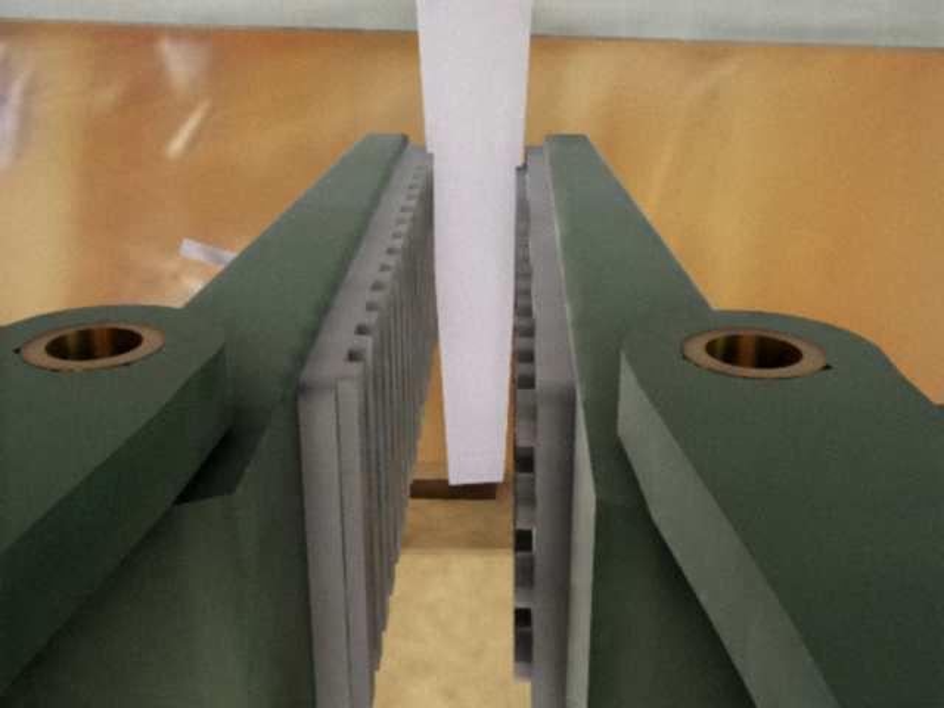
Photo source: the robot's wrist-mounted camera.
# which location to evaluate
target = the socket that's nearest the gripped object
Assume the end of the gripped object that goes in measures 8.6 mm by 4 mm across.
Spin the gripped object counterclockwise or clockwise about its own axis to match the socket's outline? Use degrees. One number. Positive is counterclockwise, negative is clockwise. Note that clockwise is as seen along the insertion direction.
1

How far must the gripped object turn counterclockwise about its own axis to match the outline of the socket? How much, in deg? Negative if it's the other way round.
1

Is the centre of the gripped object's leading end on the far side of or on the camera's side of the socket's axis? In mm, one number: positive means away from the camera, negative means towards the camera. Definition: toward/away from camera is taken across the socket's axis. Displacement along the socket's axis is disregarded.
2.1

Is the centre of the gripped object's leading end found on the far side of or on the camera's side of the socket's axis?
far side

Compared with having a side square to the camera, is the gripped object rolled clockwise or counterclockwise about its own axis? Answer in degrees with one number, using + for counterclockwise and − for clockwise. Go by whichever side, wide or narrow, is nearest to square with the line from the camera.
-3

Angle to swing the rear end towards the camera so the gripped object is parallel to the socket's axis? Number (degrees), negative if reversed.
-4

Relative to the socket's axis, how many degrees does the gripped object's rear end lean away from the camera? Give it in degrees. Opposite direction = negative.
-4
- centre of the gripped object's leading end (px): [476, 478]
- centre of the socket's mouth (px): [451, 489]
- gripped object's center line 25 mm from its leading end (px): [474, 273]
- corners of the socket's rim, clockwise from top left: [408, 479], [496, 479], [495, 499], [403, 499]
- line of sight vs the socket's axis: 67 degrees
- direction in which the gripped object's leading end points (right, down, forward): [0.01, 0.94, 0.35]

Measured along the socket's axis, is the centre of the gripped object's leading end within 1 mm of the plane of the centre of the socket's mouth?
yes
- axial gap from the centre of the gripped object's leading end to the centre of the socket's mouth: 0.5 mm
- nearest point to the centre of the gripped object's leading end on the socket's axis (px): [451, 485]
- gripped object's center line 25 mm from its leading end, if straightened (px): [474, 269]
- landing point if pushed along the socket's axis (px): [476, 481]
